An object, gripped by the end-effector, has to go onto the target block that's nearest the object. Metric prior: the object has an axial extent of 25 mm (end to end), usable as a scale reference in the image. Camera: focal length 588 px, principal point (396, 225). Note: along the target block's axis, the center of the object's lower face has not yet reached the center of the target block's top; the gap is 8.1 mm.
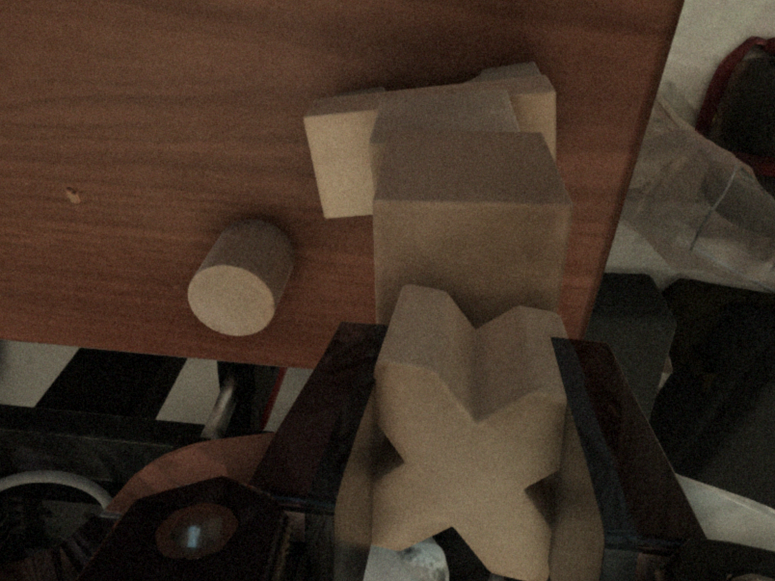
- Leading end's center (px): (466, 369)
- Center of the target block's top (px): (467, 284)
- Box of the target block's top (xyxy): [370, 200, 576, 358]
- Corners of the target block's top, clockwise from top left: (370, 200), (576, 204), (551, 358), (375, 352)
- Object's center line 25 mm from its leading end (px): (463, 476)
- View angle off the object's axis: 27 degrees
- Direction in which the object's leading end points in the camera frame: [0.13, -0.24, 0.96]
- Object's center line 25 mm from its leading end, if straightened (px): (475, 524)
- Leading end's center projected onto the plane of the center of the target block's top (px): (464, 334)
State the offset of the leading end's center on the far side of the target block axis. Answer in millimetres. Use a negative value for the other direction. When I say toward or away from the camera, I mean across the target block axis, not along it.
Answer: +10.0
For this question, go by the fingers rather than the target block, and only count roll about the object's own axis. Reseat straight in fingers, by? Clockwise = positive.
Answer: -7°
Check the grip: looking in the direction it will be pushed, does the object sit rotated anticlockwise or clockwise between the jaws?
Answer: It sits rotated clockwise between the jaws.
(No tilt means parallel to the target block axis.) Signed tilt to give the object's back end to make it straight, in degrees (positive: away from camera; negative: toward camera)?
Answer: +16°
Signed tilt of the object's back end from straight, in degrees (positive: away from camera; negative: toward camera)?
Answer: -16°
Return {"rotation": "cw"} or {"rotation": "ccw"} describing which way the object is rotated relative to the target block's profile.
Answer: {"rotation": "cw"}
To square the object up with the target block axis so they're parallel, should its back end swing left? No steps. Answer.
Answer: No
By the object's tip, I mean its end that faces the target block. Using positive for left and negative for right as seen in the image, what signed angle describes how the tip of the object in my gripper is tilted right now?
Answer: -2°
